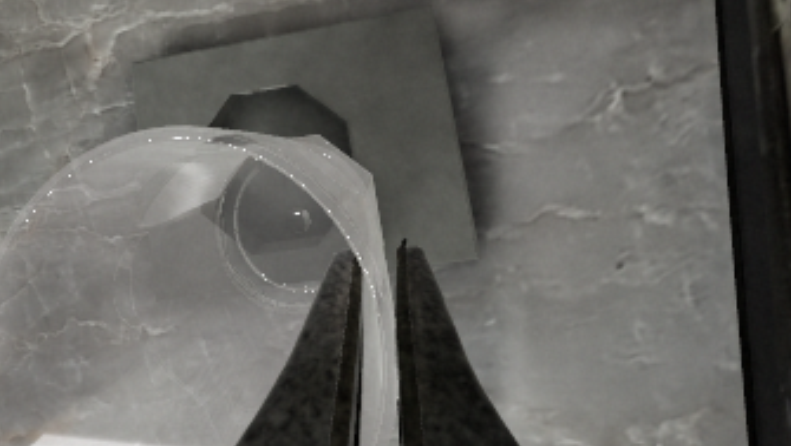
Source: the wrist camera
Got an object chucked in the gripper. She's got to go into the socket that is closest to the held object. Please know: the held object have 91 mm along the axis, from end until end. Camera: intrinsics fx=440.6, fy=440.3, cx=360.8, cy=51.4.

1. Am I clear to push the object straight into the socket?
No. Shift the object 11.3 mm left and 19.2 mm up in the image. Then guide it straight in.

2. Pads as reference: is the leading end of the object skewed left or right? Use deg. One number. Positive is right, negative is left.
5

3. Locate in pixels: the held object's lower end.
(299,219)

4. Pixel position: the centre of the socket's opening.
(273,167)

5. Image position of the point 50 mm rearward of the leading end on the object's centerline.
(252,268)

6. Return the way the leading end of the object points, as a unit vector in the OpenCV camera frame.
[0.12, 0.10, 0.99]

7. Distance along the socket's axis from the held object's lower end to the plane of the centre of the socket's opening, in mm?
Unclear from this far: about 0 to 10 mm. A closer look would settle it.

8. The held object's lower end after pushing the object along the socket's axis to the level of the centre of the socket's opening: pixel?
(300,218)

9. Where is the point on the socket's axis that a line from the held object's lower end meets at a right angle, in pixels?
(272,168)
